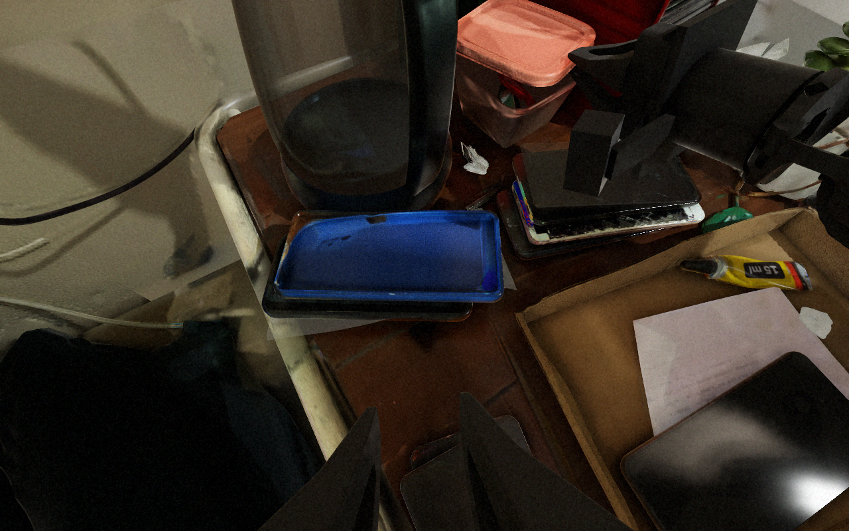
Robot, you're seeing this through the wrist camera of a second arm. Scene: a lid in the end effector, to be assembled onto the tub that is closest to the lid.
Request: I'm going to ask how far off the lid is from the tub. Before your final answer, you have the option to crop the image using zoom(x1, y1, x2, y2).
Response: zoom(380, 0, 650, 270)
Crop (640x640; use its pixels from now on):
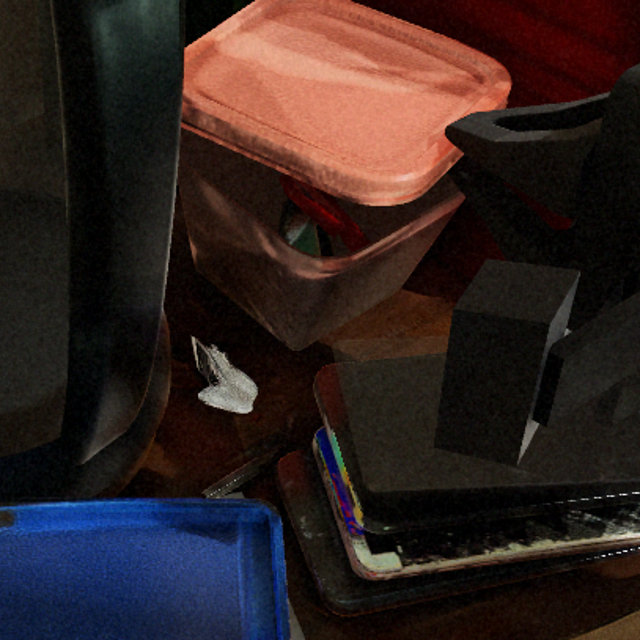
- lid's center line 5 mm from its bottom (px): (335, 84)
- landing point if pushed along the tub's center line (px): (316, 167)
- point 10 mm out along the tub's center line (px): (328, 131)
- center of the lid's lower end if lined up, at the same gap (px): (339, 86)
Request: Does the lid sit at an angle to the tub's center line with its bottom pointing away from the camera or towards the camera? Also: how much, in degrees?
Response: towards, 3°
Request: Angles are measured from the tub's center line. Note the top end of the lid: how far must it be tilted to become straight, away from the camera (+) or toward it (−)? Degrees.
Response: -3°
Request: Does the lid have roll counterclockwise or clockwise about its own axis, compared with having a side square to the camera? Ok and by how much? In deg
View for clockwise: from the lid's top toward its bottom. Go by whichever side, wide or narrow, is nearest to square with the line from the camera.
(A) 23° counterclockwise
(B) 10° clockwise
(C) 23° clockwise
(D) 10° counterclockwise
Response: C
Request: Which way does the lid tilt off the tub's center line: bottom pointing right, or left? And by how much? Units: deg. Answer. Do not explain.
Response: left, 1°
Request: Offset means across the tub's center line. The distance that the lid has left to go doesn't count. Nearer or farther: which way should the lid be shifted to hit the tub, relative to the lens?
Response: Farther
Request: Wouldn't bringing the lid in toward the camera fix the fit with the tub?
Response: No
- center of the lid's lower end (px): (332, 98)
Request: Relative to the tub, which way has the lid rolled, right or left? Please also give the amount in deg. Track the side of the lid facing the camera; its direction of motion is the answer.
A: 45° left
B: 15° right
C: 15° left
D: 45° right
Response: B
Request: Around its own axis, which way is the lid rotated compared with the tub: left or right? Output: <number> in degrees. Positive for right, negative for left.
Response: 15
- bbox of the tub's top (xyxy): [150, 57, 501, 274]
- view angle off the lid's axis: 63°
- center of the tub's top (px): (323, 155)
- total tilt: 3°
